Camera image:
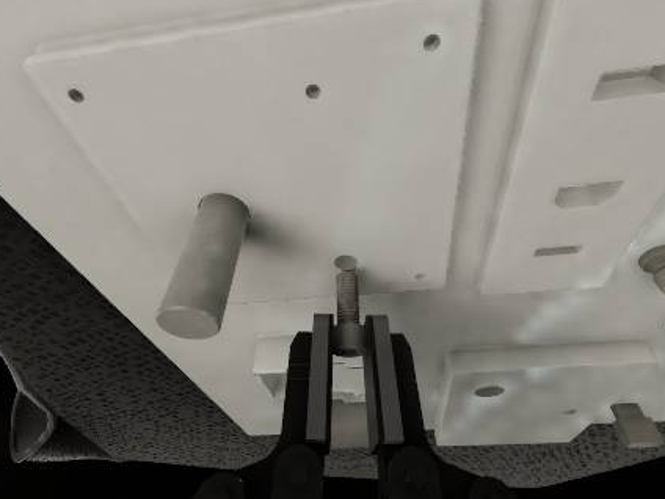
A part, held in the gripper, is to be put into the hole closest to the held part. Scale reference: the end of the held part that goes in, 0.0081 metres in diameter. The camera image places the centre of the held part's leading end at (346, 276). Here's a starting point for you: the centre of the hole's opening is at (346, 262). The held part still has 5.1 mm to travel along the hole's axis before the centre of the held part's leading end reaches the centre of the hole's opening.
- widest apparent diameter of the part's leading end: 21 px
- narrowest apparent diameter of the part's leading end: 10 px
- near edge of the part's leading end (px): (346, 271)
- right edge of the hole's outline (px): (357, 262)
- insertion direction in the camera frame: [0.01, -0.69, 0.72]
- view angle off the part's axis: 63°
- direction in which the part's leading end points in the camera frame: [0.00, -0.80, 0.60]
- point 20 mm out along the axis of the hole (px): (347, 307)
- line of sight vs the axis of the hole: 51°
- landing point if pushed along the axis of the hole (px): (346, 265)
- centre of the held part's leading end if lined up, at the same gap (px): (346, 273)
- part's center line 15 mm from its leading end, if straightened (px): (347, 311)
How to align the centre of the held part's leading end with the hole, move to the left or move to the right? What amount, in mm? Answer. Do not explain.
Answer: 0.1 mm left
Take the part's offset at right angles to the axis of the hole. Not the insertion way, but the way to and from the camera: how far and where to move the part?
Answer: 1.9 mm closer to the camera
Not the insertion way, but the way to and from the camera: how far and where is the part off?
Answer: 1.9 mm too far from the camera
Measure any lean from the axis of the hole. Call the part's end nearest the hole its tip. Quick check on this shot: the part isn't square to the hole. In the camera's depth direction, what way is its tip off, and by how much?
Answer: Toward the camera, 9°
